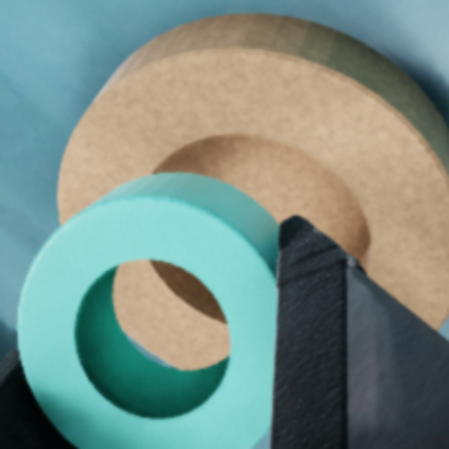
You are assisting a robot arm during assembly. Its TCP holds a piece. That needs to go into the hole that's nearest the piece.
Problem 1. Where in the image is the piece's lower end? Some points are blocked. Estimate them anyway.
(181, 299)
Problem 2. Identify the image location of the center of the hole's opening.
(251, 237)
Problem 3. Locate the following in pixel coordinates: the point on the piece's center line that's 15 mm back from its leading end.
(158, 330)
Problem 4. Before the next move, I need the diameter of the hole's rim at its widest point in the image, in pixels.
238 px
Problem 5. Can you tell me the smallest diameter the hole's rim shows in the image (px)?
190 px
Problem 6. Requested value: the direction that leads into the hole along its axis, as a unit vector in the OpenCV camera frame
[0.24, -0.40, 0.89]
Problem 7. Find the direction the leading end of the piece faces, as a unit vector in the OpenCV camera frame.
[0.22, -0.04, 0.98]
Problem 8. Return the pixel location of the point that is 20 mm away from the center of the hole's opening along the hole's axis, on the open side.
(229, 303)
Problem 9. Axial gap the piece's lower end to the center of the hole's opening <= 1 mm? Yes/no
No
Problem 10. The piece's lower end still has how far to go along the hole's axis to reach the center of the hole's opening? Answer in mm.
30.1 mm
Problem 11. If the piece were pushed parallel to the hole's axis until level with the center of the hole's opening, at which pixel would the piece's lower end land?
(221, 198)
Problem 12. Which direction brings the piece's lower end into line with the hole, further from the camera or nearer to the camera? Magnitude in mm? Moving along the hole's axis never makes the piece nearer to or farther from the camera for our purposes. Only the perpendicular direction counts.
Further, 6.1 mm
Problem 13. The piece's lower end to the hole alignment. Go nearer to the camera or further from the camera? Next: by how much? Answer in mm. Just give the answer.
Further, 6.1 mm
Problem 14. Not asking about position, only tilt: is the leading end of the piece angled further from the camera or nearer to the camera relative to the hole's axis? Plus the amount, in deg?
Further, 21°
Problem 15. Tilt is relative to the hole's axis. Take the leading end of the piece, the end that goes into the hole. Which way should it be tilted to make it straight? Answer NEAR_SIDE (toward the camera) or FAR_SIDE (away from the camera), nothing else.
NEAR_SIDE
